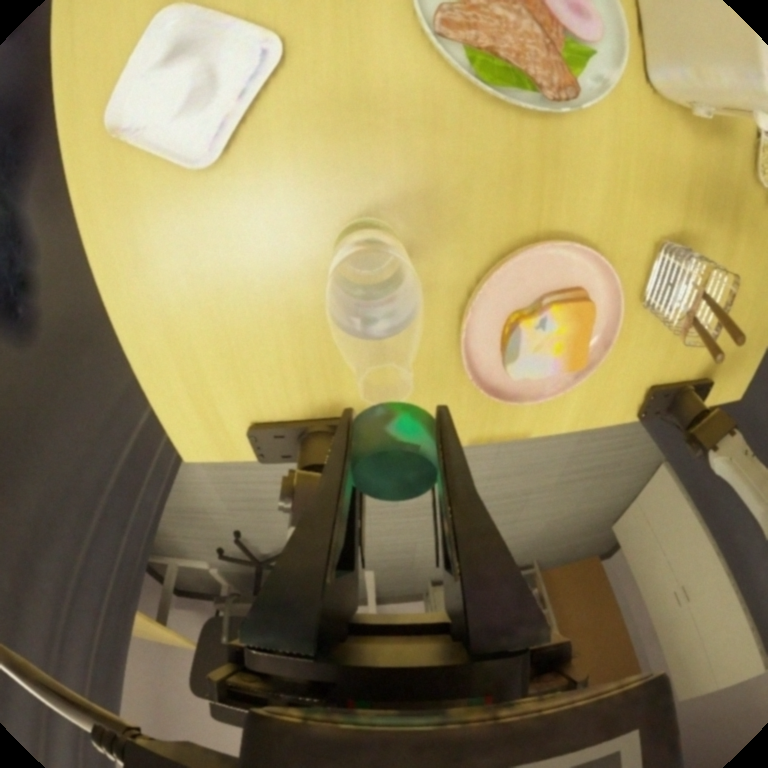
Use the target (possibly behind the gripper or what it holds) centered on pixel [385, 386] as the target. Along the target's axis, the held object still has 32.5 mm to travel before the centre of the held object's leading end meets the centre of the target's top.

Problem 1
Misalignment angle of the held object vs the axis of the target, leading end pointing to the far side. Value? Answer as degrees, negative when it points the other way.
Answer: 1
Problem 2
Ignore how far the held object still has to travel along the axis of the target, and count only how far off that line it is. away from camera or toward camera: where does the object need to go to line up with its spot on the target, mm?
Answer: away from camera, 3.5 mm
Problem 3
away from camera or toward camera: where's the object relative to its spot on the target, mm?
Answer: toward camera, 3.5 mm
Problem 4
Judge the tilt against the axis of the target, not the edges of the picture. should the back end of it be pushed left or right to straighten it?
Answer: right
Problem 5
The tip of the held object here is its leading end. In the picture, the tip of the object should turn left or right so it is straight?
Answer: left
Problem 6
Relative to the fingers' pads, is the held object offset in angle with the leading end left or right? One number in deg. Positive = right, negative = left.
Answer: -1
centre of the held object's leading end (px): (394, 436)
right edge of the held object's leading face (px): (439, 432)
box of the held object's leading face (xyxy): [348, 401, 439, 464]
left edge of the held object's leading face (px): (349, 439)
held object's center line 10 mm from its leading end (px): (394, 457)
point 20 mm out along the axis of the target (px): (389, 418)
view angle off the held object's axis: 46 degrees
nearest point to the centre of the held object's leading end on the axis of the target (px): (393, 442)
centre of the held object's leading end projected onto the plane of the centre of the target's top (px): (386, 379)
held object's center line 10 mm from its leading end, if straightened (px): (397, 457)
